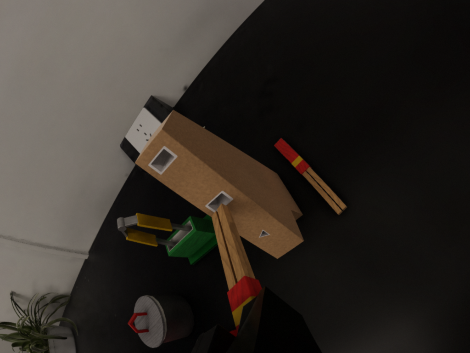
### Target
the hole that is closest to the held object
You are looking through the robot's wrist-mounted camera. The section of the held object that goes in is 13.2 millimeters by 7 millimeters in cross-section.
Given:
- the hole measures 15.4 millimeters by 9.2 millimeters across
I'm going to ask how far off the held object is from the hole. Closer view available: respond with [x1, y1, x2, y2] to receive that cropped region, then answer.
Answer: [160, 180, 270, 290]
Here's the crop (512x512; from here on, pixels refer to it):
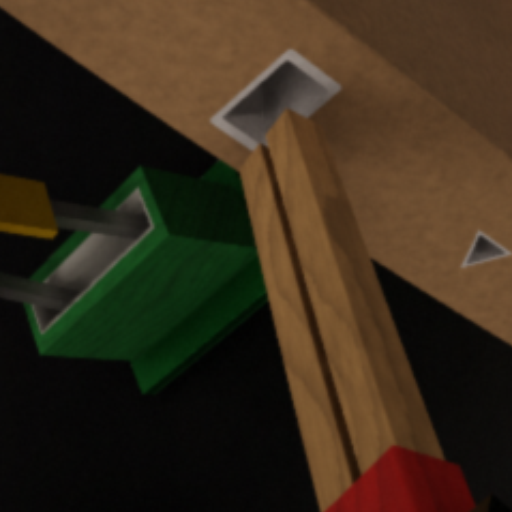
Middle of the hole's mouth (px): (275, 104)
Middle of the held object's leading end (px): (280, 148)
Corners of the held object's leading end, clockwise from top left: (286, 106), (323, 125), (274, 187), (238, 169)
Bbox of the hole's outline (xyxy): [221, 59, 329, 146]
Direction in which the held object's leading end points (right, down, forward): [-0.21, -0.41, 0.89]
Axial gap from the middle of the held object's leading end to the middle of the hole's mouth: 0.0082 m
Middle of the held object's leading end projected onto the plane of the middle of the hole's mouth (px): (278, 115)
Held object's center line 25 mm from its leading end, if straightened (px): (287, 265)
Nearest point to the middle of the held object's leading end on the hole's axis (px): (276, 137)
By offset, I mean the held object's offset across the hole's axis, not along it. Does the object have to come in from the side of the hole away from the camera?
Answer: Yes
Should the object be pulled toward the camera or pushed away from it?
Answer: pulled
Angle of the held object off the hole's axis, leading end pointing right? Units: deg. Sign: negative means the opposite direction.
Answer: -7
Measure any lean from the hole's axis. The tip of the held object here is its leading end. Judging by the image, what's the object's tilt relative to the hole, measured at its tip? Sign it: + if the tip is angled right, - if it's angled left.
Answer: -7°
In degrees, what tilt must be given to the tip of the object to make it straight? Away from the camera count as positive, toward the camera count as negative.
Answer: -7°
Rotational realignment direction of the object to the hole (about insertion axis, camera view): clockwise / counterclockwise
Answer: clockwise
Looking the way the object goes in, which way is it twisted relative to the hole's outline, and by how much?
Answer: Counterclockwise, 7°
